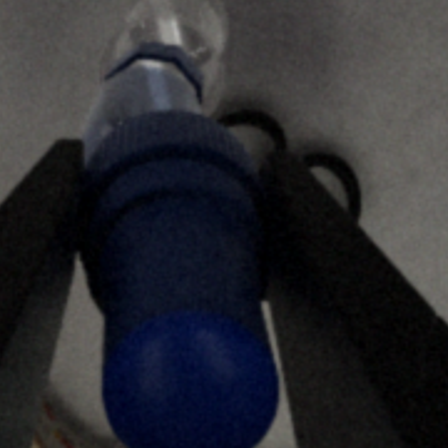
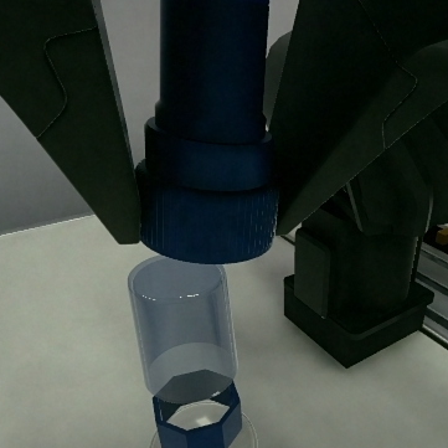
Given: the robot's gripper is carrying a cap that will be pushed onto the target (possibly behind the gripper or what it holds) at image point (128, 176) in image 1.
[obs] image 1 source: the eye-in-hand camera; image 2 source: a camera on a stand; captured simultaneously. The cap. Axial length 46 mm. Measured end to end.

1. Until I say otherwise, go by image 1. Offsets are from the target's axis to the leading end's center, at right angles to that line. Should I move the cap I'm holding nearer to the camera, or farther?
I should move it farther.
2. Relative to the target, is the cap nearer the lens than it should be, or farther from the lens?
Nearer
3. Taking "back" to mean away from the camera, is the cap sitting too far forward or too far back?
too far forward
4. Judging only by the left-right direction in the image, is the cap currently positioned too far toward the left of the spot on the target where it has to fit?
No
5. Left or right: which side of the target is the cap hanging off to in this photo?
right
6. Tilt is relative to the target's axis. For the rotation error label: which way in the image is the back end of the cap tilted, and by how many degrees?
Right, 7°
